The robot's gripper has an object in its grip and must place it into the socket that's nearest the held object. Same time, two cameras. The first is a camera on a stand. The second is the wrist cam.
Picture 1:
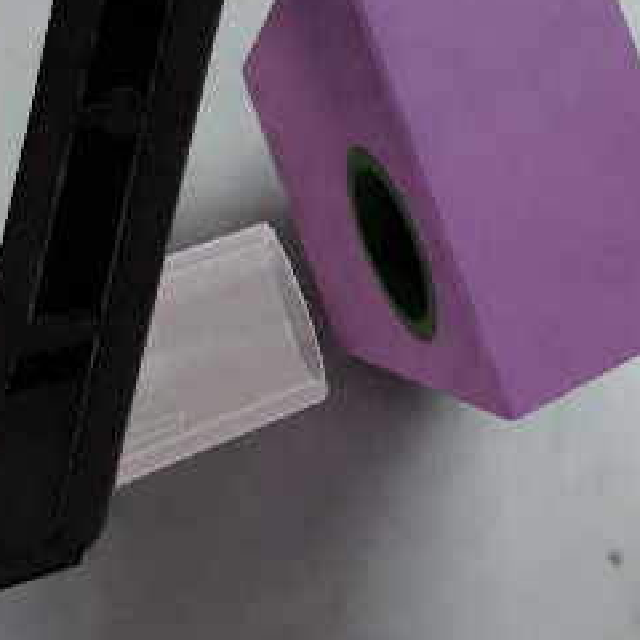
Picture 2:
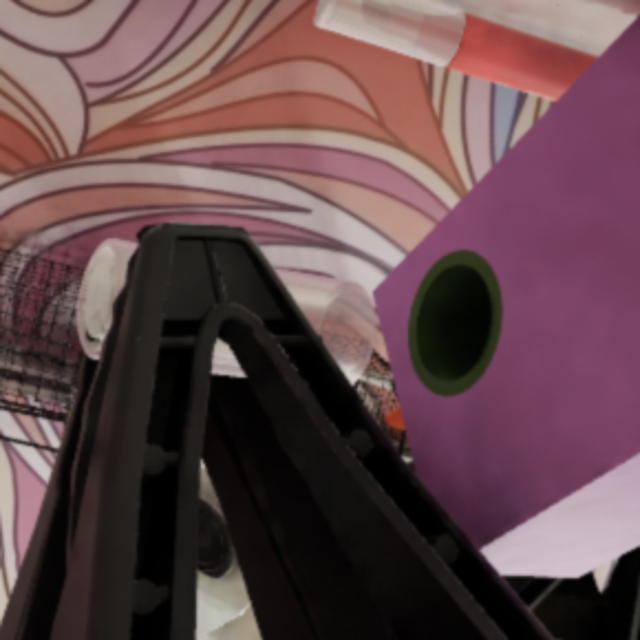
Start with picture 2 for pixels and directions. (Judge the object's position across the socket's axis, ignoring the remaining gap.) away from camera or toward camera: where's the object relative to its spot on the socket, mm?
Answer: away from camera, 7.8 mm
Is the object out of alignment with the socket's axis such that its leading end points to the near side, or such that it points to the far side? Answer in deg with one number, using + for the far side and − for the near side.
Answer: 1.6
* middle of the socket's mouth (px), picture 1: [388, 244]
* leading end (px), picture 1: [293, 309]
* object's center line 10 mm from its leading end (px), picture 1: [172, 356]
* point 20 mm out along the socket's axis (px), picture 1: [187, 325]
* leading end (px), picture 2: [344, 335]
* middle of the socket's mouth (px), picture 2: [452, 322]
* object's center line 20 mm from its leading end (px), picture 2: [217, 316]
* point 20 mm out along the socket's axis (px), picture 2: [328, 300]
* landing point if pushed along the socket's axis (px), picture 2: [414, 346]
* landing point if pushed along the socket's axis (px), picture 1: [421, 256]
